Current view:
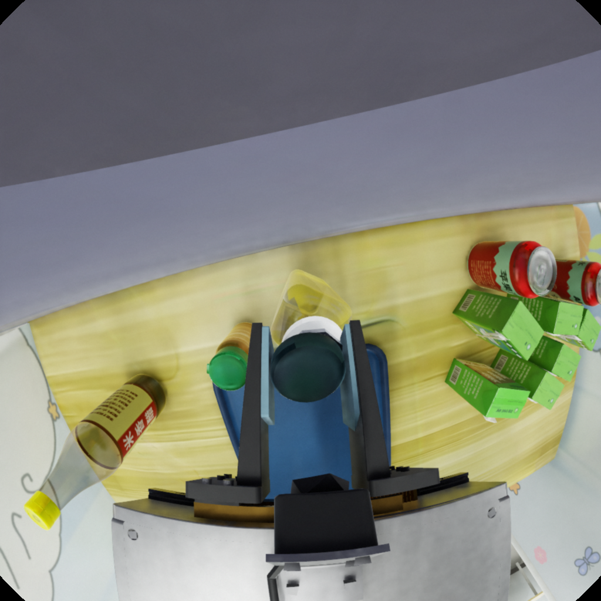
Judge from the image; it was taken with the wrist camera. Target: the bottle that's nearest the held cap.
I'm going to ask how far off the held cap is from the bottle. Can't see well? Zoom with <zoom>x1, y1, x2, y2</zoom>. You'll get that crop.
<zoom>240, 320, 390, 470</zoom>
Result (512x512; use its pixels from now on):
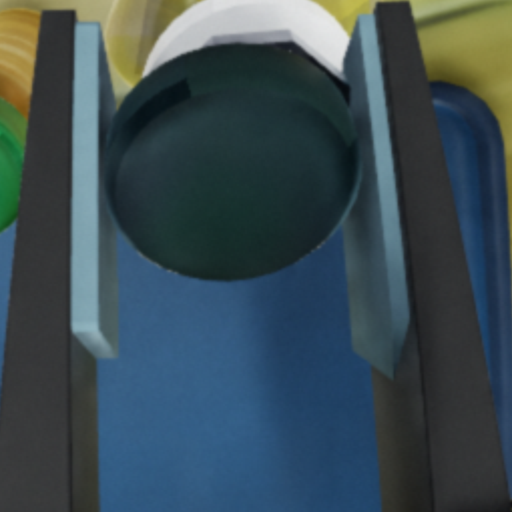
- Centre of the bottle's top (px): (259, 133)
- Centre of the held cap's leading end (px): (230, 152)
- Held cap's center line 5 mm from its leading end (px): (232, 173)
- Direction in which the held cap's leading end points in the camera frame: [-0.04, -0.32, 0.95]
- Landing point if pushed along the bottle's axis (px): (228, 140)
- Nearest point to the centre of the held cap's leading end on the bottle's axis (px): (262, 146)
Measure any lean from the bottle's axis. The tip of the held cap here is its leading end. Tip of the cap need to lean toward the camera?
No
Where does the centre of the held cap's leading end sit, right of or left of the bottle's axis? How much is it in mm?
Left, 4.2 mm
